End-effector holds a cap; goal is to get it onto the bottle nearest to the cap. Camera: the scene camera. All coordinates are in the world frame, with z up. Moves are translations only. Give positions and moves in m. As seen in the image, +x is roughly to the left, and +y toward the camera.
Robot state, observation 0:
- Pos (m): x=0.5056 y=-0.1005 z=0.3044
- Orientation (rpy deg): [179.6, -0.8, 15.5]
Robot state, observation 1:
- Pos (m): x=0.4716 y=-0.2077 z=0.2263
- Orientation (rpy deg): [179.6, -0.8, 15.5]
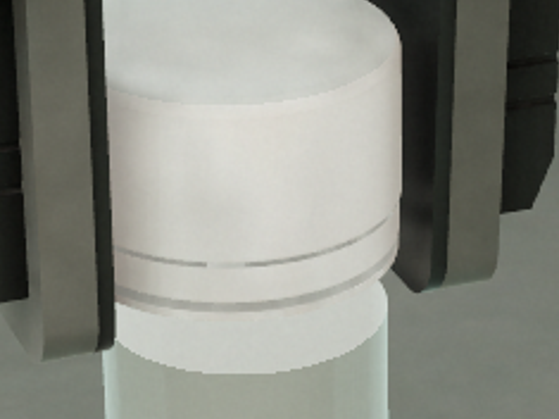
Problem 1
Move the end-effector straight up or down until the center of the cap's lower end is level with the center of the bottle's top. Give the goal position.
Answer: x=0.4716 y=-0.2077 z=0.2226
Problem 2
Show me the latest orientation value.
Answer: [179.6, -0.8, 15.5]
